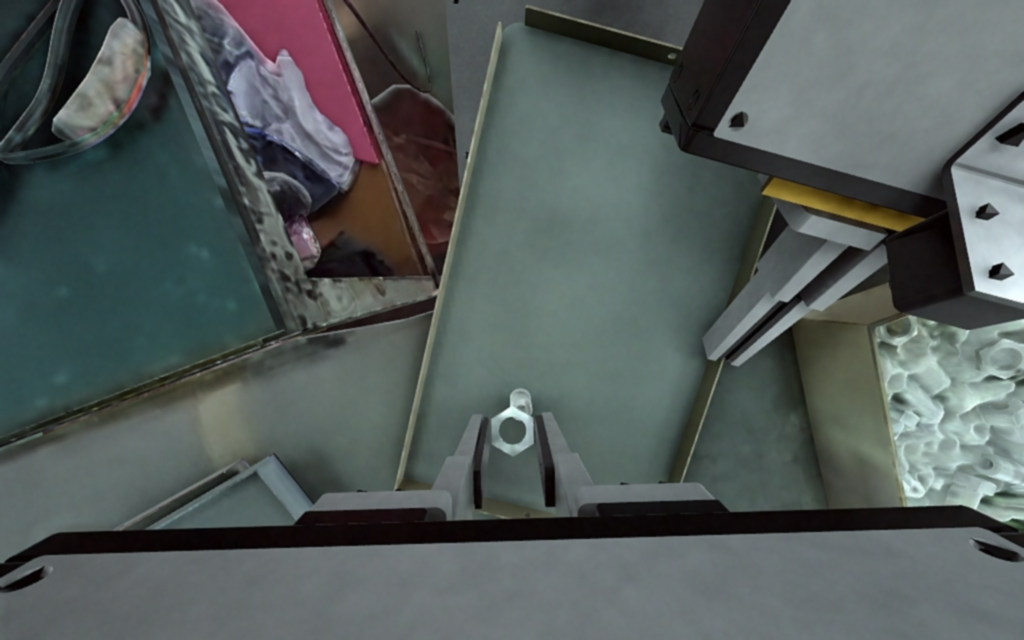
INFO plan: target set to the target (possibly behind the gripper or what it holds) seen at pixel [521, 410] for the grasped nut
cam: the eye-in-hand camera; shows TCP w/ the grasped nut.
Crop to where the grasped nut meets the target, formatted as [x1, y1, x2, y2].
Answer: [440, 370, 550, 480]
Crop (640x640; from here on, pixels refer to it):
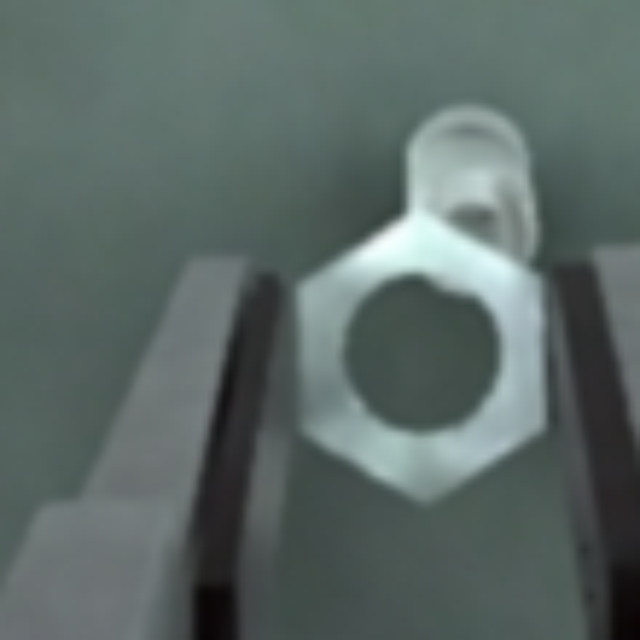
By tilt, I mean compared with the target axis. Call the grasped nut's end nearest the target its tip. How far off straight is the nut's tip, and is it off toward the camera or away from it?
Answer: 19.2°, away from the camera
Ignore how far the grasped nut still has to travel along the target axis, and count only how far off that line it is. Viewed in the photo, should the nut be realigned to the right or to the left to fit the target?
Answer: Right
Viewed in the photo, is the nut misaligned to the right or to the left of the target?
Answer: Left
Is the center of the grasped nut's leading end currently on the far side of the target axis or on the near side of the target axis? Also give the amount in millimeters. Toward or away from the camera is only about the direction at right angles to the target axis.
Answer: Near side, 2.4 mm
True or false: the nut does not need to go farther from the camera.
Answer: False
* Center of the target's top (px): (472, 235)
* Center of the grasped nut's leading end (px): (422, 351)
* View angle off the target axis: 21.1°
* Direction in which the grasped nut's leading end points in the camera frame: [0.02, 0.21, 0.98]
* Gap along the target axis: 28.0 mm
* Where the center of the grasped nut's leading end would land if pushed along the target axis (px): (421, 210)
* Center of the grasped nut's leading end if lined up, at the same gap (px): (482, 380)
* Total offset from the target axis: 4.9 mm
